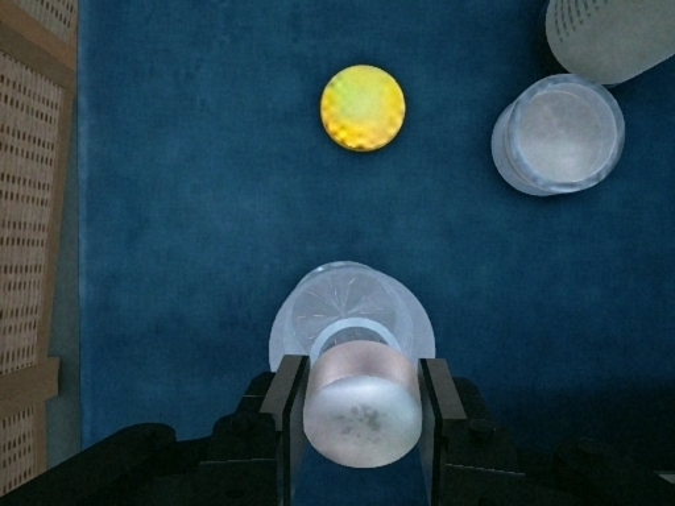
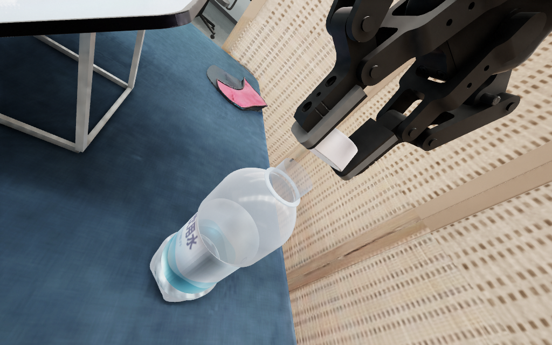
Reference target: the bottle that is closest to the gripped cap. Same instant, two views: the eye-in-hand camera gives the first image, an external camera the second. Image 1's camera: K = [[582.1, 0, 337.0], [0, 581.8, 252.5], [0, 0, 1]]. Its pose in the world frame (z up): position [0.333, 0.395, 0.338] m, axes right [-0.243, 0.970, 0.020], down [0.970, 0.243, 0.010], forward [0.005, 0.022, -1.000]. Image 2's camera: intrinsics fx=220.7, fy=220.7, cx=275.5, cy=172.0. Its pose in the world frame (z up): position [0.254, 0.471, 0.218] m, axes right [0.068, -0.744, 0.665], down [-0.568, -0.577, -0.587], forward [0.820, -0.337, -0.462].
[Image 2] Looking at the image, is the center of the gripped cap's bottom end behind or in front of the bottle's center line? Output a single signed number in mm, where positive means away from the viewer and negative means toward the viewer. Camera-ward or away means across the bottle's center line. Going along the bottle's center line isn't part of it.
-0.6
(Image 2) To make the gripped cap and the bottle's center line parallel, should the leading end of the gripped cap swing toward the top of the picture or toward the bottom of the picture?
Up
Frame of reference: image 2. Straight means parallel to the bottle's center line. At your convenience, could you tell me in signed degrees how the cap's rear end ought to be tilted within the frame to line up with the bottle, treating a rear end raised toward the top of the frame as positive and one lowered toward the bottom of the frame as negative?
-13°
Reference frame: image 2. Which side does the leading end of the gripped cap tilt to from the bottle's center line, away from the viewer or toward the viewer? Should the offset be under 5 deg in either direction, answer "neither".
Toward
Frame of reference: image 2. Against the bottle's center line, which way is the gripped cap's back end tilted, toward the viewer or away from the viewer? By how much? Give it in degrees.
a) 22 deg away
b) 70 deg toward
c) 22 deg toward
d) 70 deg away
a
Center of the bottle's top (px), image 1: x=355, y=365
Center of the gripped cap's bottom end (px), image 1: x=362, y=386
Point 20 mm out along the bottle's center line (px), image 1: x=359, y=378
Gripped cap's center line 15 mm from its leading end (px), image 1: x=362, y=424
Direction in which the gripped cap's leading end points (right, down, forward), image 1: [0.05, -0.43, 0.90]
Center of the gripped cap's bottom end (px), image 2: x=320, y=156
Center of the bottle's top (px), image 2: x=283, y=185
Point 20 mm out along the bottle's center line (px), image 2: x=305, y=167
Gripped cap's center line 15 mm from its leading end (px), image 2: x=336, y=135
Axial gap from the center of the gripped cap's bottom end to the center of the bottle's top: 31.6 mm
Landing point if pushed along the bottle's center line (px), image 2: x=283, y=186
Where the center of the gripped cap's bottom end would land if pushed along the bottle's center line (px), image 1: x=356, y=363
